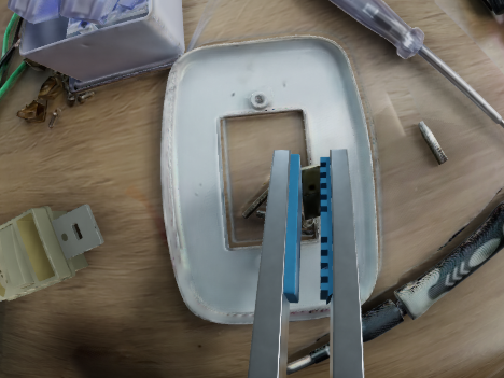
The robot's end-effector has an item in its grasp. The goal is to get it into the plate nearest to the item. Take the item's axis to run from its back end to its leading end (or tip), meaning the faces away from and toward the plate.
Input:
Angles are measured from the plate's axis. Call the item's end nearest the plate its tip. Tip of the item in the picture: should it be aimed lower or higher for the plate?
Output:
lower
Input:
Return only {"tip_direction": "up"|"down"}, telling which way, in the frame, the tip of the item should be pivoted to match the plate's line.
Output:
{"tip_direction": "down"}
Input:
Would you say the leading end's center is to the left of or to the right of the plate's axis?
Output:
Right
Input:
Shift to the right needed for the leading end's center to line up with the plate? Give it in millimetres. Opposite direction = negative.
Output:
-18.0
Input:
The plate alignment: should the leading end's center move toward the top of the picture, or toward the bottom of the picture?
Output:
Up
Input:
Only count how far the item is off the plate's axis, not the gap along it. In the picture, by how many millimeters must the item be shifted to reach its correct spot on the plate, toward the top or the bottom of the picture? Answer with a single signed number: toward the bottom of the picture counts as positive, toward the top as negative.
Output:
-5.1 mm
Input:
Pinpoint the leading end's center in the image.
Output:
(311, 190)
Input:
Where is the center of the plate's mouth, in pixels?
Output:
(266, 178)
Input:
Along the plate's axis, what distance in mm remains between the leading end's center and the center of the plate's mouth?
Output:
Unclear when looking along the axis: probably 2 to 17 mm. A side view would help.
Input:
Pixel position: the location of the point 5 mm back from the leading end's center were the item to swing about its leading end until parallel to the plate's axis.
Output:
(312, 190)
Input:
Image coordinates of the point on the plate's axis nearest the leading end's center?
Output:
(265, 177)
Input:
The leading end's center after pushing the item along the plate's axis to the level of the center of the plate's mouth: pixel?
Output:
(309, 190)
